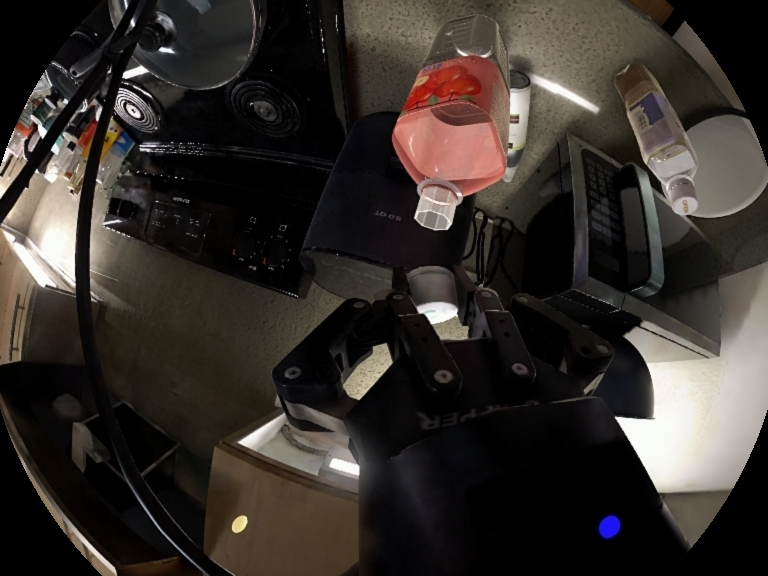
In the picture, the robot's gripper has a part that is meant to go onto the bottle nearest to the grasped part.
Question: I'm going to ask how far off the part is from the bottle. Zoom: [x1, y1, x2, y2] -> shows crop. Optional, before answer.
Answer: [390, 200, 550, 360]
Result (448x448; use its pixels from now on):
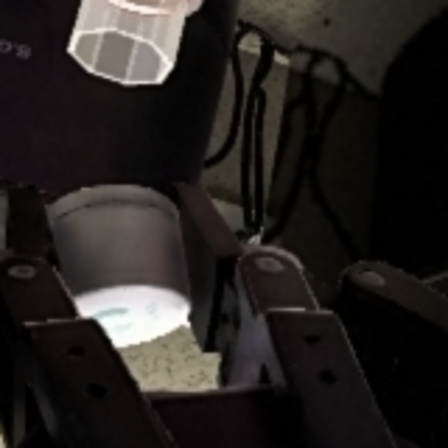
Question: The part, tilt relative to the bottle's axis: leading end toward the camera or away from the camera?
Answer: away
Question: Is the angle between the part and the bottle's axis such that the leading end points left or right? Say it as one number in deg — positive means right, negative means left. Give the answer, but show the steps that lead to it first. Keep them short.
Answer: Leading end at (107, 224)
20 mm back along its center line: (118, 306)
If it were straight, that would be at (84, 311)
The difference has a component of 31.0 px right
At about 4.76 px/mm, that's 31.0 / 4.76 = 6.5 mm
Its tail end leans asin(6.5 / 20) = 19° that way, so its leading end points left
Answer: -19
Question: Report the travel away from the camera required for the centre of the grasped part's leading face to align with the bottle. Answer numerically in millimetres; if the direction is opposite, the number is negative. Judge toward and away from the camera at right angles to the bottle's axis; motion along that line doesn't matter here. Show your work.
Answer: Leading end at (107, 224), bottle at (119, 57)
Gap along the axis ≈ 41.1 mm
Pushed straight on, it lands at (147, 63)
Its miss has a component of 2.1 px toward the camera
Scale that way ≈ 2.02 px/mm
Offset = 2.1 / 2.02 = 1.0 mm
Answer: 1.0
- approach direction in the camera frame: [0.28, -0.93, 0.22]
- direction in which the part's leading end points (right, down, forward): [-0.04, -0.86, 0.51]
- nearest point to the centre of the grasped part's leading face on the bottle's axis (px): (77, 217)
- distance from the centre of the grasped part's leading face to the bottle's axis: 6.9 mm
